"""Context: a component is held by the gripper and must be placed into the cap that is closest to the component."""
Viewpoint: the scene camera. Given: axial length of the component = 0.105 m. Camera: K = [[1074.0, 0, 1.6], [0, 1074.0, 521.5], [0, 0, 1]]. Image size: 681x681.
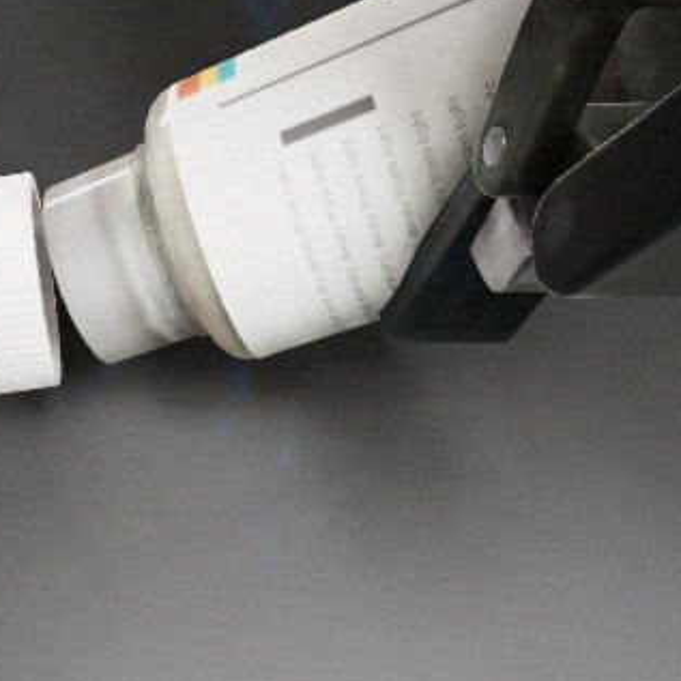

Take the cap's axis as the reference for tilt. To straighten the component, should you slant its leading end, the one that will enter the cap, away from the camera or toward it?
toward
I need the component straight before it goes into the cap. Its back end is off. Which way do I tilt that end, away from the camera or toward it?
Away from the camera.
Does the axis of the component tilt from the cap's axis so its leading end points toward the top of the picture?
No
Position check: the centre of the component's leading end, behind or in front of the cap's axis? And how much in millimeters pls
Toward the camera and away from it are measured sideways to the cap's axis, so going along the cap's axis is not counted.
Hard to tell from this view: somewhere between 14 mm in front and 12 mm behind. I'd look again from closer, or from another side.
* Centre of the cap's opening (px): x=46, y=280
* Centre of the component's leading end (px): x=84, y=275
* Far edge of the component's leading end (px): x=106, y=267
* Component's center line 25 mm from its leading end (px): x=209, y=227
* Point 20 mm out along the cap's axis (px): x=151, y=264
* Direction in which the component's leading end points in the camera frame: [-0.87, 0.25, 0.41]
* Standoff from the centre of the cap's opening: 7 mm
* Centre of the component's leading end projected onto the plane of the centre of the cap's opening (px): x=46, y=281
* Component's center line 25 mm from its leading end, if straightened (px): x=217, y=255
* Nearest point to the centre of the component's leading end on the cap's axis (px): x=84, y=275
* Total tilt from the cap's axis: 18.8 degrees
